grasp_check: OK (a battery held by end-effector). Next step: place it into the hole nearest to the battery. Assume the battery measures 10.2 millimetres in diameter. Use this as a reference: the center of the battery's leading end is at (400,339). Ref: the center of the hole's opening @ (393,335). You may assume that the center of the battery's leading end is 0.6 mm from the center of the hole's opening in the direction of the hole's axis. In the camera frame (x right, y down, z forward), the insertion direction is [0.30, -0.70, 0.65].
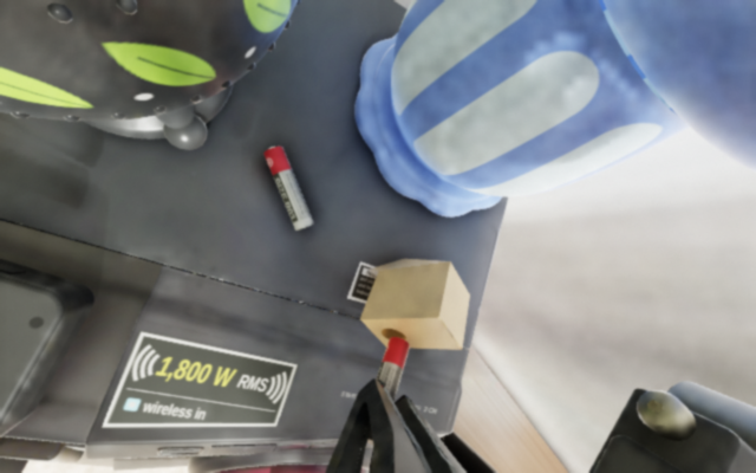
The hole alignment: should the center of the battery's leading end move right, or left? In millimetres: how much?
Left, 3.7 mm

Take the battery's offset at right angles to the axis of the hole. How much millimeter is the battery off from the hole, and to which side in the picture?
3.7 mm to the right

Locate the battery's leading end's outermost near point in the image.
(401,335)

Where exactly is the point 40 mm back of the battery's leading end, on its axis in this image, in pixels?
(372,429)

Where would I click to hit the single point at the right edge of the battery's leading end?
(410,343)

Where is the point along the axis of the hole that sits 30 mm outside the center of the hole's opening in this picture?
(374,399)

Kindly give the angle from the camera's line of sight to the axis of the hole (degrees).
65°

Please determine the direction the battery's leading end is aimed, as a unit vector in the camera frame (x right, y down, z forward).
[0.33, -0.70, 0.63]

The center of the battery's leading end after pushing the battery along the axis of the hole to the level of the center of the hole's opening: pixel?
(400,338)

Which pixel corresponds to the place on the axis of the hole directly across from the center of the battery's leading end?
(393,336)

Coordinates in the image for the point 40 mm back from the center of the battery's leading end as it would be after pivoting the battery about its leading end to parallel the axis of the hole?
(375,429)
